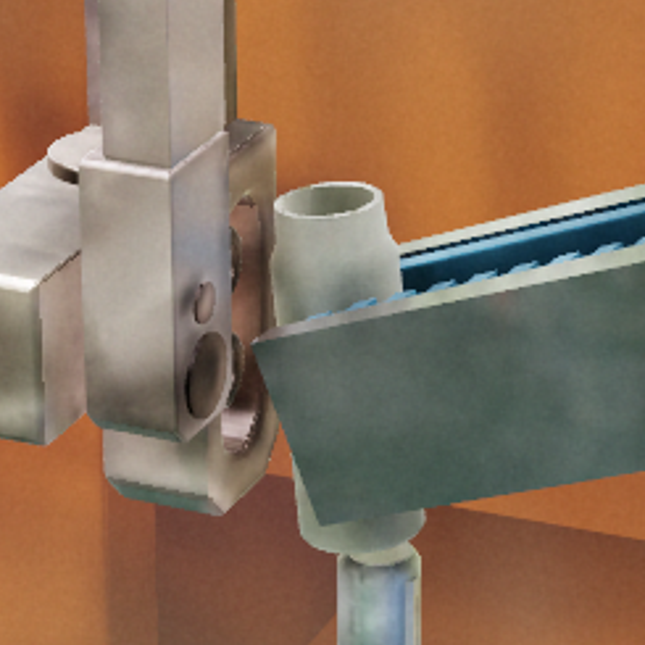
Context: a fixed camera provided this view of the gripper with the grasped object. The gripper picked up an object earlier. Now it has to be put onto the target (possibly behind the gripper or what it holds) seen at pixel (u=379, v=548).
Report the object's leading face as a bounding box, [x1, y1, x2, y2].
[300, 504, 425, 556]
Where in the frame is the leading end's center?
(363, 529)
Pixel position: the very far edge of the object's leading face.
(363, 504)
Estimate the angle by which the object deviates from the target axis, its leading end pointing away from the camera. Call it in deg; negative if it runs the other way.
-3
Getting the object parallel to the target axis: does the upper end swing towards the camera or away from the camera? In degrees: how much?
towards, 3 degrees
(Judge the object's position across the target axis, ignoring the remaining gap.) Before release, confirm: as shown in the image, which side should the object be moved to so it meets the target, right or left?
Right
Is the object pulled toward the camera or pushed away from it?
pulled
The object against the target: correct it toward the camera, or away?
away
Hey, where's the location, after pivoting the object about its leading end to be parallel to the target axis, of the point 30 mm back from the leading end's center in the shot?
(363, 210)
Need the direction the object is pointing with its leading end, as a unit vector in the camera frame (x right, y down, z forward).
[0.09, 0.92, 0.39]
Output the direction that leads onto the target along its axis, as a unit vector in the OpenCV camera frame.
[0.00, 0.90, 0.44]
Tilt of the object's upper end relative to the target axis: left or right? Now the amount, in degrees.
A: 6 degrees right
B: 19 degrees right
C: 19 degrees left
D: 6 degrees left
D
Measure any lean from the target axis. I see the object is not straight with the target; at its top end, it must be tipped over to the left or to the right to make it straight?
It must be tipped to the right.
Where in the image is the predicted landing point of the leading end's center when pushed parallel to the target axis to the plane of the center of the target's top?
(363, 561)
